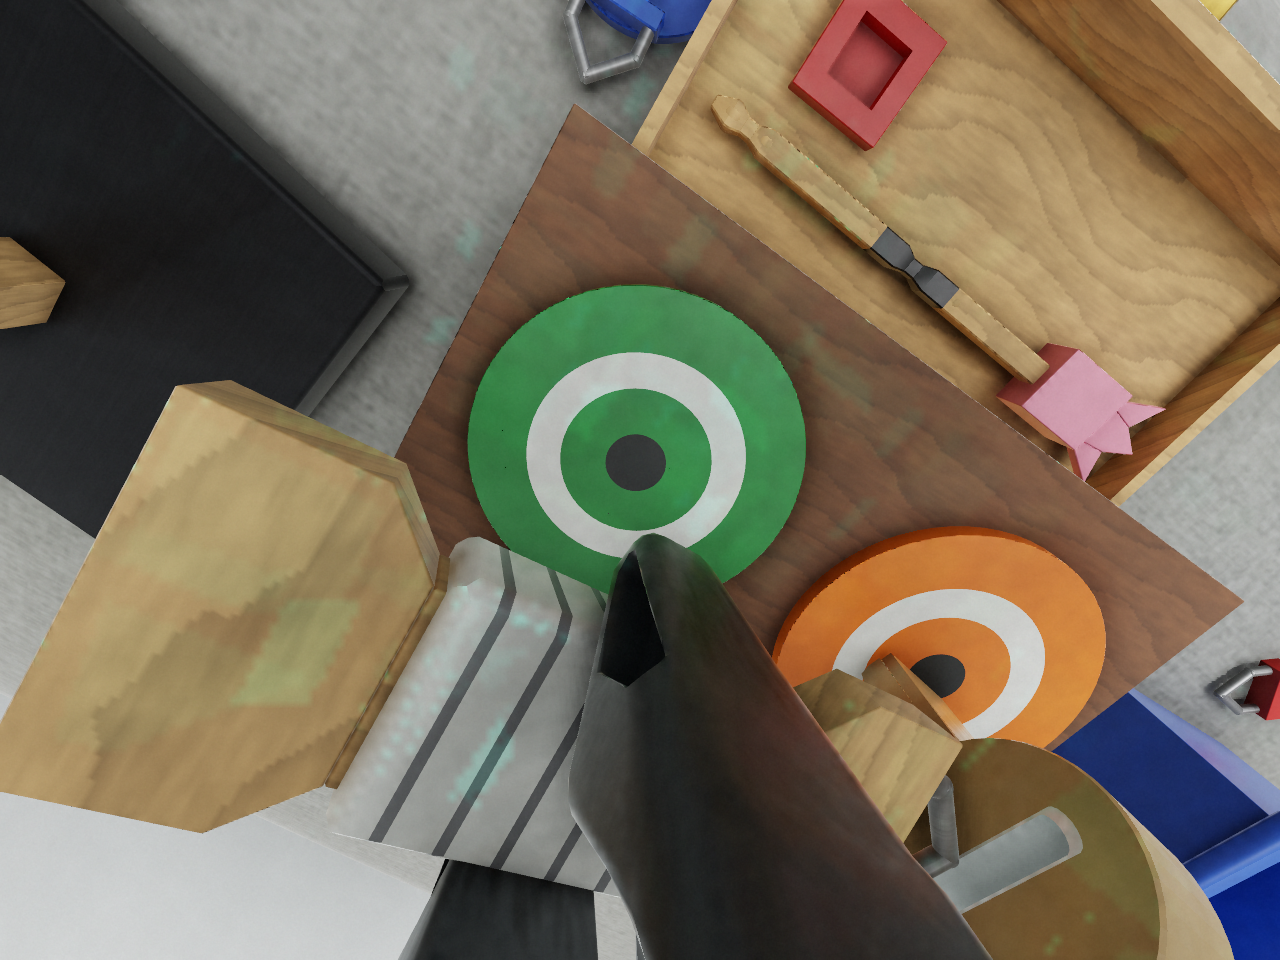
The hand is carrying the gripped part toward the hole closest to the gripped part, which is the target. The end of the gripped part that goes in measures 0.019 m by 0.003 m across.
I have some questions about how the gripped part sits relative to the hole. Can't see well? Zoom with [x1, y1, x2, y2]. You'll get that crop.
[730, 580, 1110, 960]
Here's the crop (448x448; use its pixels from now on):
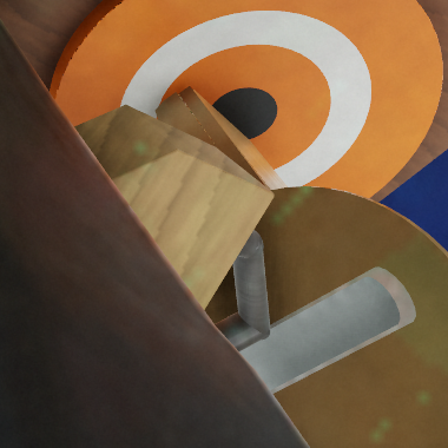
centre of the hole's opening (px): (302, 341)
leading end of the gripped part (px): (262, 325)
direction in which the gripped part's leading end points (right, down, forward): [0.82, 0.45, 0.35]
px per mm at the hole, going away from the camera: 10.5
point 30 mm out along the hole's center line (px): (125, 198)
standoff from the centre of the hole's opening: 2.3 mm
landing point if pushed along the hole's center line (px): (275, 335)
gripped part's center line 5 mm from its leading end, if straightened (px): (235, 304)
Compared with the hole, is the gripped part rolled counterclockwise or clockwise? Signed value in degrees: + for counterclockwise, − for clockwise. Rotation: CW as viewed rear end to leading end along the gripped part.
19
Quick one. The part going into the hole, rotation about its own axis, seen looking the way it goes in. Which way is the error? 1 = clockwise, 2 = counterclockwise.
2
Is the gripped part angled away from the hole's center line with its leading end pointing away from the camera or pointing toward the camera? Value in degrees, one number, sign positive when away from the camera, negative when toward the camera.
4
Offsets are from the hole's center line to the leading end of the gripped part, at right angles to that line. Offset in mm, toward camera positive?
-2.7 mm
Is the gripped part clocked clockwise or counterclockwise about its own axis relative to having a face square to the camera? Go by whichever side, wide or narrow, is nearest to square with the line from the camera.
clockwise
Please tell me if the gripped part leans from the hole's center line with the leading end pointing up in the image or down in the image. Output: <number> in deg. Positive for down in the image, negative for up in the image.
-13
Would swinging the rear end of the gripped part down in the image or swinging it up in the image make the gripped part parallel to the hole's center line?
up
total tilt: 13°
